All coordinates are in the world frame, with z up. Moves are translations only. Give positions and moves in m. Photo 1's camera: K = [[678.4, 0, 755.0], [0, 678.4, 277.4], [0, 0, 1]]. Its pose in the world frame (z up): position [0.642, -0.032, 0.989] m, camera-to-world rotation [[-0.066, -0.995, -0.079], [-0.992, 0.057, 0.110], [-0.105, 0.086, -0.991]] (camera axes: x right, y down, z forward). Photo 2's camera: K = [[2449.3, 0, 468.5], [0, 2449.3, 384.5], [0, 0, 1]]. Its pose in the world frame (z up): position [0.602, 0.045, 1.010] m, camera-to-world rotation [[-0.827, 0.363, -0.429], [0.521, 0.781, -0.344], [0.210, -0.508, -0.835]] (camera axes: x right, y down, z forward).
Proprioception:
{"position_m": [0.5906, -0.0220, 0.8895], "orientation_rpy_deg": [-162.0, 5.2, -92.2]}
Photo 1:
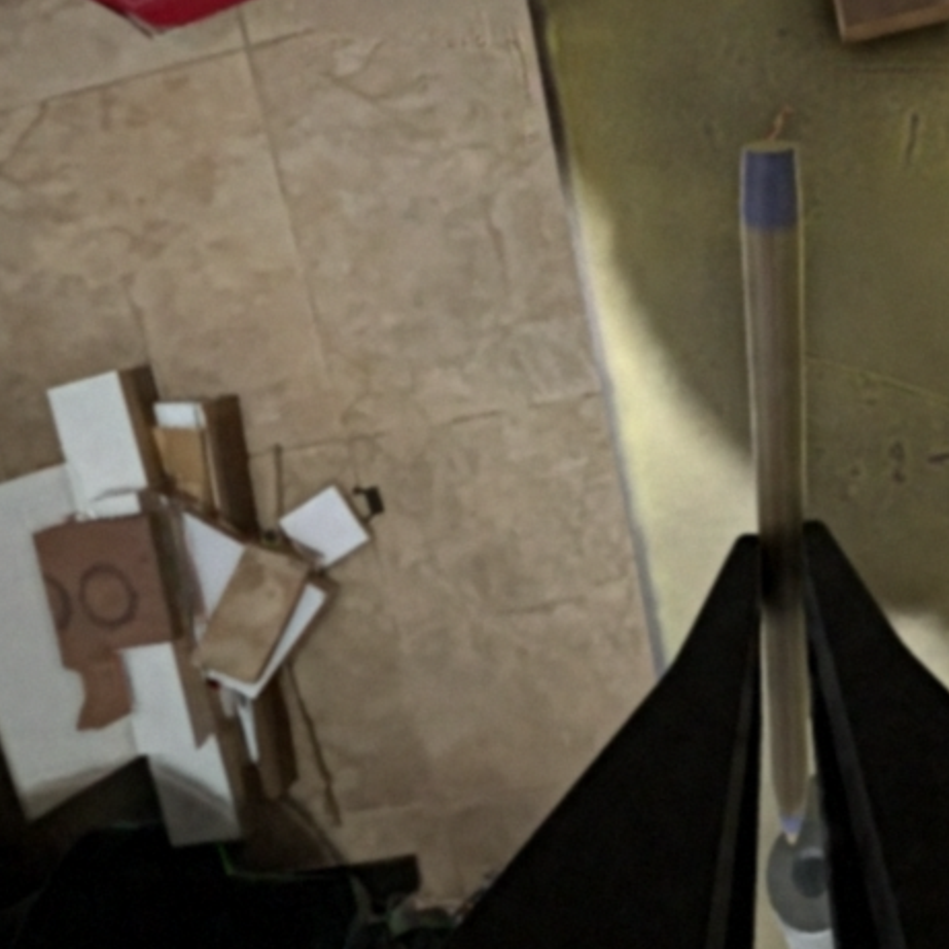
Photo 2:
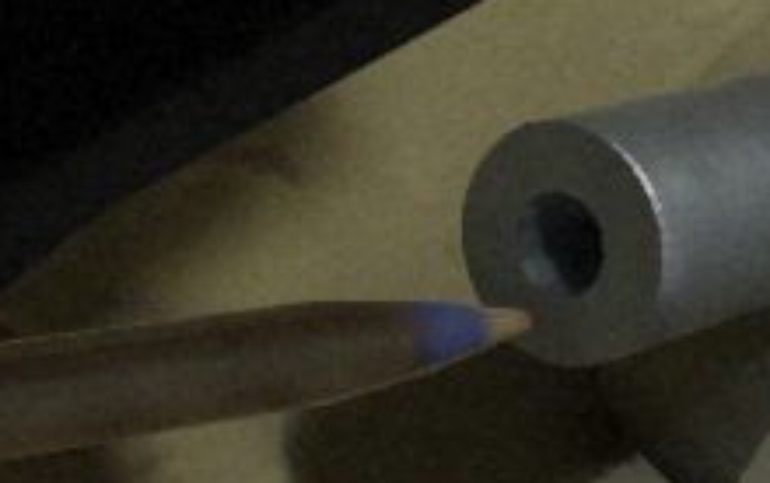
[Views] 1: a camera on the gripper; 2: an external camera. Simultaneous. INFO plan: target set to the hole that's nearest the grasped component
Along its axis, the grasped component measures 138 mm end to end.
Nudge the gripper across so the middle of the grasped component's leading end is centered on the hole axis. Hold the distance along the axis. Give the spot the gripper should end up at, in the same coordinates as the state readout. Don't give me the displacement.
[0.5894, -0.0252, 0.8931]
